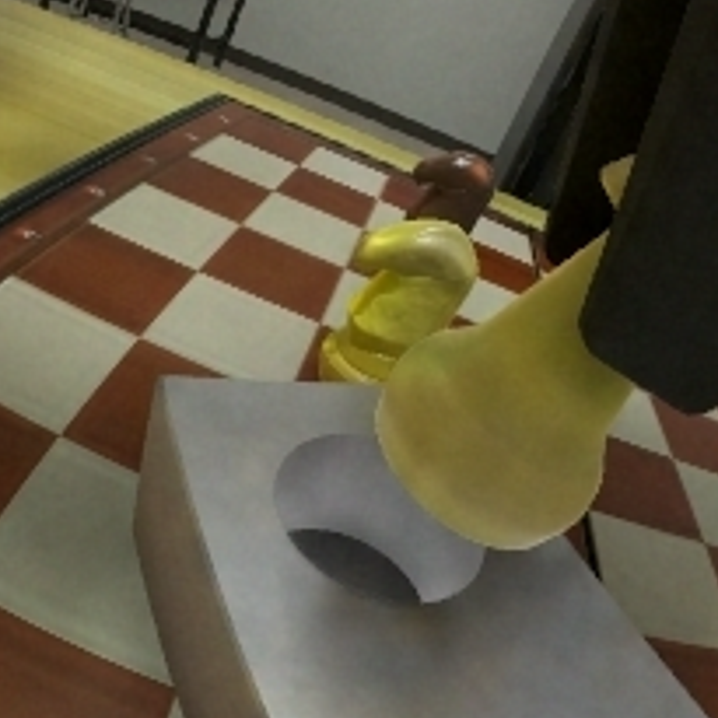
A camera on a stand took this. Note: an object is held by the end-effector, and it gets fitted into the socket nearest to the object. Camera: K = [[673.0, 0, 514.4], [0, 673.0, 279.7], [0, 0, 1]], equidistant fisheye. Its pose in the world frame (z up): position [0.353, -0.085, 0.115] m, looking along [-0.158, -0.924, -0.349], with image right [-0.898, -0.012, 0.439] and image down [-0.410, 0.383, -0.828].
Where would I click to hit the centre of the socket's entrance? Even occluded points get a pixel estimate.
(383, 511)
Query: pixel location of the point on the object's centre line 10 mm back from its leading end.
(522, 402)
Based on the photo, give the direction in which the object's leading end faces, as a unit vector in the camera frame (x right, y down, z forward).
[-0.61, 0.74, 0.29]
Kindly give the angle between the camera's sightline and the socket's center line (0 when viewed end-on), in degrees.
47
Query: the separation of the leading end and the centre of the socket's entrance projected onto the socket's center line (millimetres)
12
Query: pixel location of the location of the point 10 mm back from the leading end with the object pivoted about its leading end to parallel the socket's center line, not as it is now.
(506, 395)
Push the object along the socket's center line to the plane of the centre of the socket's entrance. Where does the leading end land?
(429, 527)
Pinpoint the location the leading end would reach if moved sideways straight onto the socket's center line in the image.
(418, 443)
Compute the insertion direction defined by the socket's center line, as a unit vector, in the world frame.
[0.00, 0.00, -1.00]
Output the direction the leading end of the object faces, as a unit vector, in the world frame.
[0.20, 0.02, -0.98]
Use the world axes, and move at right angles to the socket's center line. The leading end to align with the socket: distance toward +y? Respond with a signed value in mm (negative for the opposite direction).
0
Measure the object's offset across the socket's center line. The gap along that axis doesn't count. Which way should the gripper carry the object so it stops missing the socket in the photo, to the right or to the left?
It should carry it to the left.
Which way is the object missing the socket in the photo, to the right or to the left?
It's missing it to the right.
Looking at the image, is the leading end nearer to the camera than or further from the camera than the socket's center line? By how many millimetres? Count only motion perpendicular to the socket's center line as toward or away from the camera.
1 mm further
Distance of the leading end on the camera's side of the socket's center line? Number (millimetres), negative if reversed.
-1
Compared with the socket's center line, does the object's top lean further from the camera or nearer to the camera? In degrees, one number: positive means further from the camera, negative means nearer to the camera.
4
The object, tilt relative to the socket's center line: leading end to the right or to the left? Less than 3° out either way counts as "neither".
left
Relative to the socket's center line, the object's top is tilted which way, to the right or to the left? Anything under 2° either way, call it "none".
right
